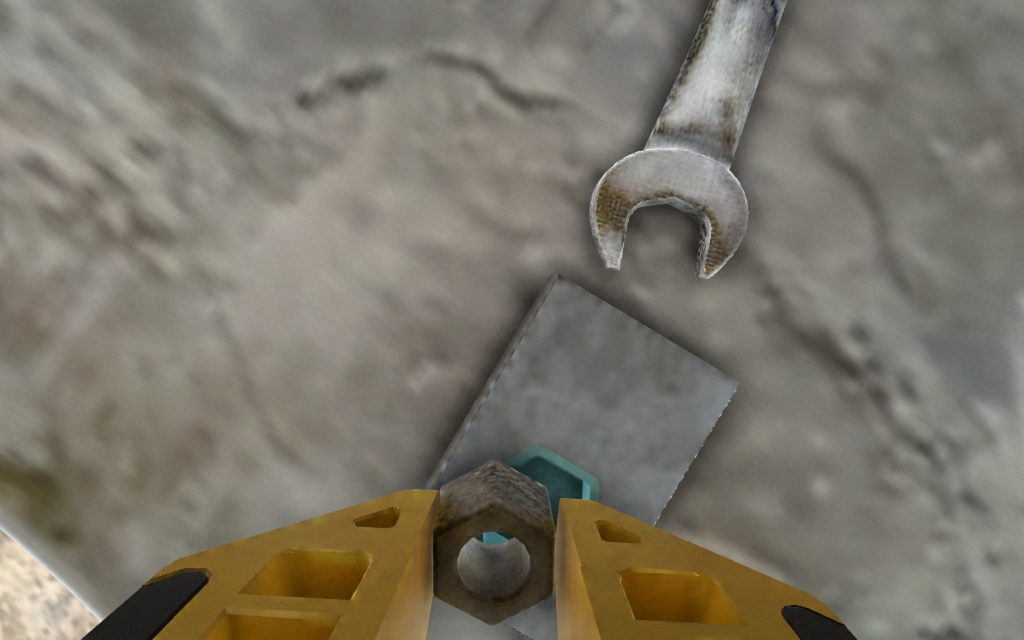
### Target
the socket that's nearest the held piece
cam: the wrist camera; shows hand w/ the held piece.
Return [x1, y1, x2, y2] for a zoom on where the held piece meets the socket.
[360, 340, 660, 640]
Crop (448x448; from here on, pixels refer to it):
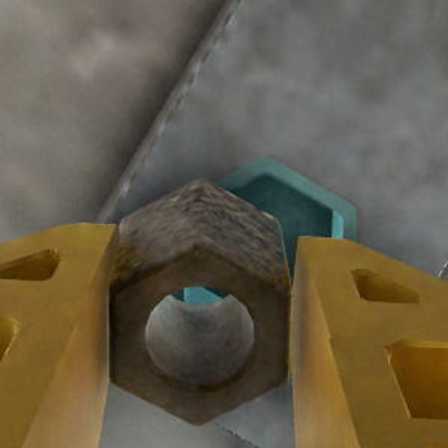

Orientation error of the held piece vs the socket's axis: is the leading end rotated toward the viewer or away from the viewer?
Toward

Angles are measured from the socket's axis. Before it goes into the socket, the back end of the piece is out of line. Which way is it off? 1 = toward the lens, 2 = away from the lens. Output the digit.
2

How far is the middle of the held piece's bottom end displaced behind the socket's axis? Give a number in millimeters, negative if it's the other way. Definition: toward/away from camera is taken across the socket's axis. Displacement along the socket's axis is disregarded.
-3.0

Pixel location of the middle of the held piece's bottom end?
[199, 263]

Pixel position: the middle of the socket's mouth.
[263, 260]

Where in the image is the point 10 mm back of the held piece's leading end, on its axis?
[200, 314]

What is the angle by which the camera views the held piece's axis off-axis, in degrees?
28.7 degrees

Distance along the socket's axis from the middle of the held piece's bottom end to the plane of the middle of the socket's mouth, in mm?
7.0 mm

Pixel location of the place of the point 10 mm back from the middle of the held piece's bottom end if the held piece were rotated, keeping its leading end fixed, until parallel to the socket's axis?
[199, 299]

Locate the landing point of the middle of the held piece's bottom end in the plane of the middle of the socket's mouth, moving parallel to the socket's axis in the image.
[199, 241]

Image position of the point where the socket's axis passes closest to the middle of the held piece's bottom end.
[268, 283]
